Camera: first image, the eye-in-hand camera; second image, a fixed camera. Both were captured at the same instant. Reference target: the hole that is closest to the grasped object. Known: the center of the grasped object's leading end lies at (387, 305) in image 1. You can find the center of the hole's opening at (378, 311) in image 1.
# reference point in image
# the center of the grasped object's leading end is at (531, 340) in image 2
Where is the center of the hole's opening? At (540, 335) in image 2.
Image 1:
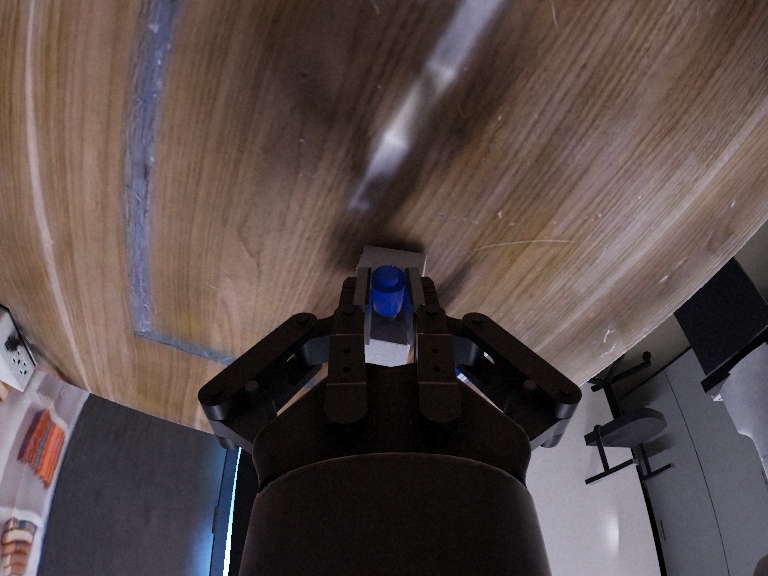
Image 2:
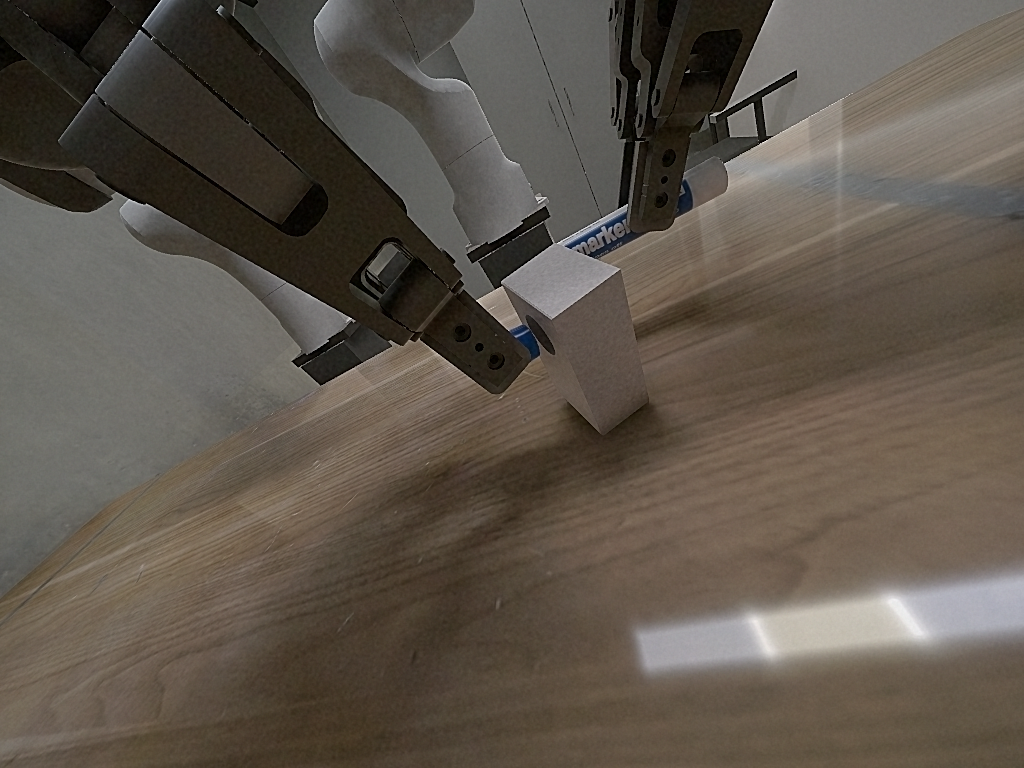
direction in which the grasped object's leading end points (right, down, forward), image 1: [-0.01, 0.59, 0.81]
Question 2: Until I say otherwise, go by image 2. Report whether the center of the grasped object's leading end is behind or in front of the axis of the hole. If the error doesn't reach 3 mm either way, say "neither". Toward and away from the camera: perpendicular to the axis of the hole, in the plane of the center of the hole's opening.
behind
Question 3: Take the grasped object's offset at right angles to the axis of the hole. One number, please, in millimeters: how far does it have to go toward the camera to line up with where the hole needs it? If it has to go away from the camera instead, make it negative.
+5.4 mm
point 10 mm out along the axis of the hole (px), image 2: (520, 349)
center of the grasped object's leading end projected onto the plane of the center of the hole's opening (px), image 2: (537, 335)
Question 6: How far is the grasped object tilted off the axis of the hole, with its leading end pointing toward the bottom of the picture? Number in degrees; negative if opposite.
7.3
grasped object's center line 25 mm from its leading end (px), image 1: (388, 277)
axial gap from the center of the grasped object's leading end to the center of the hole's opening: 3.2 mm
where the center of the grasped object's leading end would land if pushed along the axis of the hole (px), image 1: (387, 309)
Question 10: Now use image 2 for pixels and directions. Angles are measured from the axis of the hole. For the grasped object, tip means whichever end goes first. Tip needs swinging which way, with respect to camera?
Toward the camera.
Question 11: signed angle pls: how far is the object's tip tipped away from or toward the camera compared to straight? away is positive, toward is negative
+4.4°
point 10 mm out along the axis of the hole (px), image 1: (378, 299)
